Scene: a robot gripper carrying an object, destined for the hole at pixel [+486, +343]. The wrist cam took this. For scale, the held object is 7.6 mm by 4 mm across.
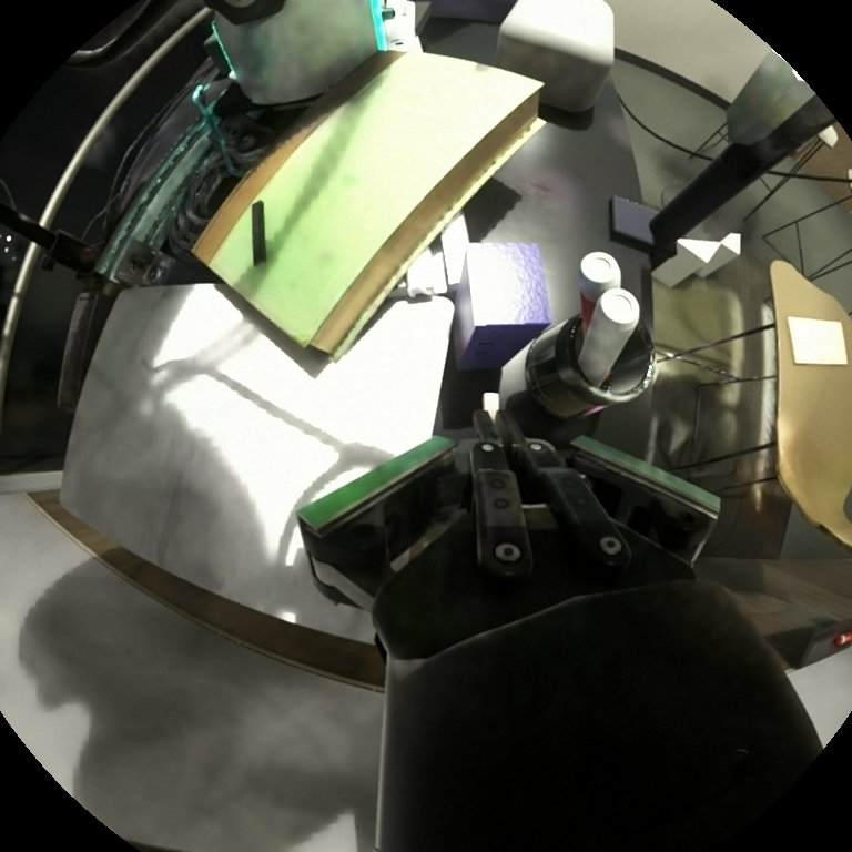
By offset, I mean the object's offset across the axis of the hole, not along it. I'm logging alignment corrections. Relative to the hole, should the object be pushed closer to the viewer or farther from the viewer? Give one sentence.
It should be pushed closer to the viewer.
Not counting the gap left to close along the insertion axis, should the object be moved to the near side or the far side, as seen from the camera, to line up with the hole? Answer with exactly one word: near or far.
near
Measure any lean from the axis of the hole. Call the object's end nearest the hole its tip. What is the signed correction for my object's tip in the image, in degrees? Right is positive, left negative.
-5°
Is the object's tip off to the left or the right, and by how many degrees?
The right, 5°
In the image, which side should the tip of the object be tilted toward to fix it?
Left
